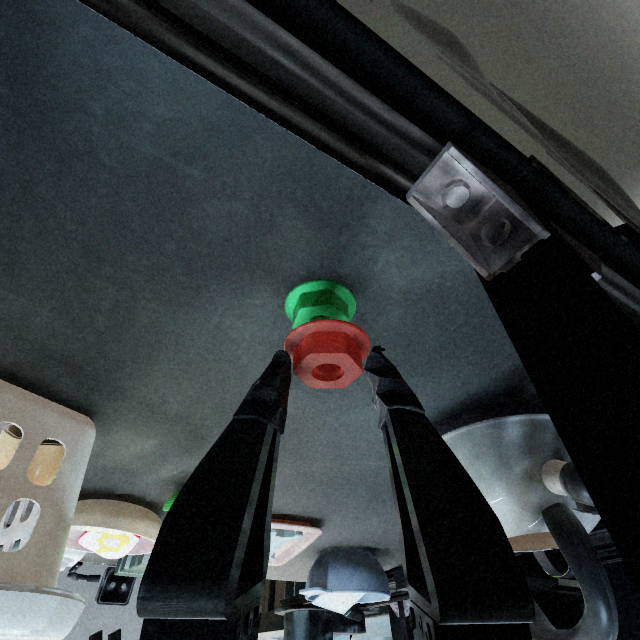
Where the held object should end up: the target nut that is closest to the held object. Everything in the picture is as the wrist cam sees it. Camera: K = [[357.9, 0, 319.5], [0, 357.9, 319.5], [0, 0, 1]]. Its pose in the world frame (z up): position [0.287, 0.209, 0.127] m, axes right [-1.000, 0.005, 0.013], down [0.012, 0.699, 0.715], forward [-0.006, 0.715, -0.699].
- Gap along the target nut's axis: 20.0 mm
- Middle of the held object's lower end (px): (327, 345)

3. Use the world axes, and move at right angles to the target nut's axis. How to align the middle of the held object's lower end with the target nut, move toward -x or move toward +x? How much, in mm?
+x, 2.3 mm

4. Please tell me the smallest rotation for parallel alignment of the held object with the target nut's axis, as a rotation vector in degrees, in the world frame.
[3, 0, 0]
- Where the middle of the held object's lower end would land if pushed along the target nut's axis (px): (325, 311)

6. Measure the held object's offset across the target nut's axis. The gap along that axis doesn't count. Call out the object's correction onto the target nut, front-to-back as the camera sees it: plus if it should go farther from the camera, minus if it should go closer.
+8.7 mm
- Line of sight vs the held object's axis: 53°
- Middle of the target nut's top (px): (320, 324)
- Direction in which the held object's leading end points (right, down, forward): [-0.01, -0.75, 0.66]

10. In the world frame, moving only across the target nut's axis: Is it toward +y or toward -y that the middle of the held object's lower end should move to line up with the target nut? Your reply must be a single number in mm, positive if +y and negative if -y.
8.8

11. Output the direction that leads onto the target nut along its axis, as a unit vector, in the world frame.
[0.00, 0.00, -1.00]
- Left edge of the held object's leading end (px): (284, 346)

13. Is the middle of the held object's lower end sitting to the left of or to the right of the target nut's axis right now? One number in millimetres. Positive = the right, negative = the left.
2.5
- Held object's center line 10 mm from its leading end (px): (327, 366)
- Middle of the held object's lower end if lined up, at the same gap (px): (321, 359)

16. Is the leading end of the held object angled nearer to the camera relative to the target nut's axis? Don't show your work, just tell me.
Yes

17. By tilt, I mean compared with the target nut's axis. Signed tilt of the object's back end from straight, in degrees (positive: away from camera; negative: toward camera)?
+3°
